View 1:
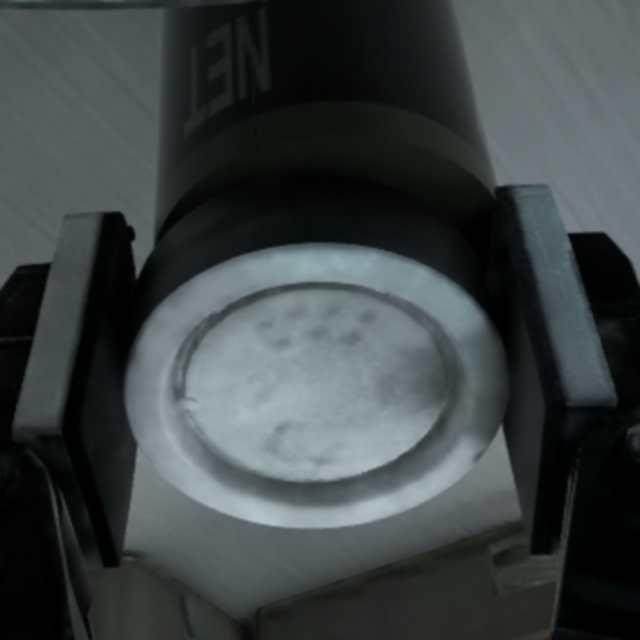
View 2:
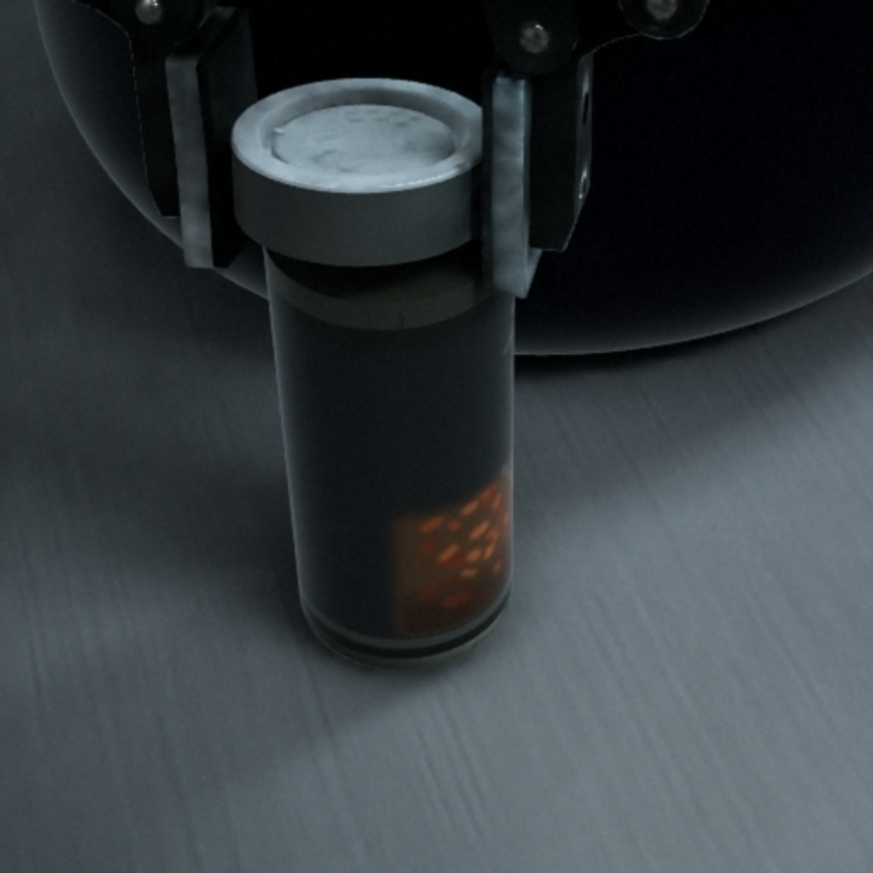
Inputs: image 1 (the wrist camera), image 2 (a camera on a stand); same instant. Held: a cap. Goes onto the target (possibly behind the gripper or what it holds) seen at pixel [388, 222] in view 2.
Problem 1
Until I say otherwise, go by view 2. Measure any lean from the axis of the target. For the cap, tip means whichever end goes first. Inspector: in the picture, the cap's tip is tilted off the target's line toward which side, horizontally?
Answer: Left
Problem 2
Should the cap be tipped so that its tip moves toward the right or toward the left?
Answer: Its tip should move toward the right.
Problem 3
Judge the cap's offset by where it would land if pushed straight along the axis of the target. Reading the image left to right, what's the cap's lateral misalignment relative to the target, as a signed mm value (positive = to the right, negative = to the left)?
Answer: -3.6 mm
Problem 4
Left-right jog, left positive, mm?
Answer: -3.6 mm
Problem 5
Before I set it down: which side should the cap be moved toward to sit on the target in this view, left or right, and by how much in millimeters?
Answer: Right, 3.6 millimeters
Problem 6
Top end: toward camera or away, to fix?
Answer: toward
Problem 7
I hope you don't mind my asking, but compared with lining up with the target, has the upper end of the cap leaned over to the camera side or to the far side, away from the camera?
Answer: Far side
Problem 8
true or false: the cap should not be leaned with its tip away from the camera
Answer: false
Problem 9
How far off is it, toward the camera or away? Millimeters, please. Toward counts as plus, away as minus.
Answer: +2.2 mm
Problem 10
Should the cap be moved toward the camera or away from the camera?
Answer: away from the camera
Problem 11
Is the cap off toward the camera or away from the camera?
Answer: toward the camera
